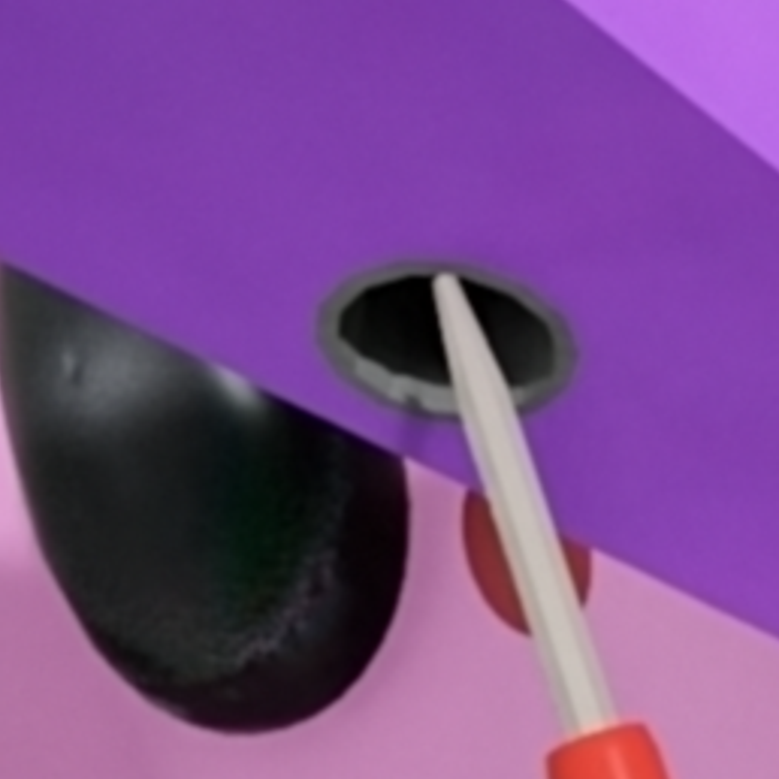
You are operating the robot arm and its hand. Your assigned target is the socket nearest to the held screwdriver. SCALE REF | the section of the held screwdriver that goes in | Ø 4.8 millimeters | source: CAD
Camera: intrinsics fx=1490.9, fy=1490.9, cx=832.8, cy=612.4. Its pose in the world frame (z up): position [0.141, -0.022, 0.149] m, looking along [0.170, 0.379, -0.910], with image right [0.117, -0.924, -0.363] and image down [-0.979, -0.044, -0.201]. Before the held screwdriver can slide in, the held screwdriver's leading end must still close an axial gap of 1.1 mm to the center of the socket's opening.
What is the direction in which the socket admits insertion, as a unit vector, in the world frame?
[0.93, 0.26, -0.25]
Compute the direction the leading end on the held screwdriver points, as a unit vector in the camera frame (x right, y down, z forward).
[-0.34, -0.91, 0.25]
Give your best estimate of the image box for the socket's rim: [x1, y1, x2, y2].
[337, 275, 556, 412]
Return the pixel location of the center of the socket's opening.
(448, 348)
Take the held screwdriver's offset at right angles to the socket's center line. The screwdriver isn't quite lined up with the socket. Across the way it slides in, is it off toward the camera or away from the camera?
toward
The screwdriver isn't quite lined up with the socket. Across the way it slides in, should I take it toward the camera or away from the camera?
away
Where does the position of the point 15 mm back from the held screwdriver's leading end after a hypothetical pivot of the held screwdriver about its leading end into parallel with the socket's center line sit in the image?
(412, 572)
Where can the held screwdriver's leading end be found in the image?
(444, 281)
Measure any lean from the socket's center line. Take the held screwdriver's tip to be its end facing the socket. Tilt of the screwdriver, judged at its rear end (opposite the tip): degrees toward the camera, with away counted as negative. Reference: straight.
-8°
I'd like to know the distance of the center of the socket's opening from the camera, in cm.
7.5 cm
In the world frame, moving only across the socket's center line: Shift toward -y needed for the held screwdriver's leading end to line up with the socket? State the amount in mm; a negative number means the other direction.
-2.9
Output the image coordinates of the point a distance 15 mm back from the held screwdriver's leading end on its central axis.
(544, 587)
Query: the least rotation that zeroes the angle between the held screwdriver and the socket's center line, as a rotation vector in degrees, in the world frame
[-8, 18, -11]
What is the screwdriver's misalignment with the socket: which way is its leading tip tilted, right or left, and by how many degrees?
Left, 21 degrees
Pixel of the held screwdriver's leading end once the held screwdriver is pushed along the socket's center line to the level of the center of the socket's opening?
(446, 262)
